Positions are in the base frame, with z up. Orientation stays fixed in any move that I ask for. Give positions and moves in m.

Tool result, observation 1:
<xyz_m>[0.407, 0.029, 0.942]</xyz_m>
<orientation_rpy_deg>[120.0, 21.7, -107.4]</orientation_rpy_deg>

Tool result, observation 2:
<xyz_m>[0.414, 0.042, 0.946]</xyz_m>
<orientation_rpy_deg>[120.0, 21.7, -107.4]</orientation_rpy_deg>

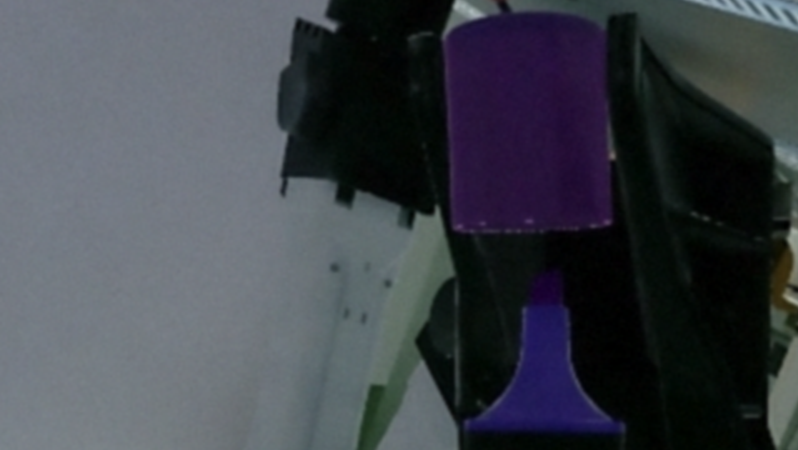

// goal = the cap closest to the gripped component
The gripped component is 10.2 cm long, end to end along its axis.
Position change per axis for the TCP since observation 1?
[0.007, 0.013, 0.004]

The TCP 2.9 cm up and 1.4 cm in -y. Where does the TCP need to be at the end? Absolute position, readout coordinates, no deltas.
[0.414, 0.028, 0.975]
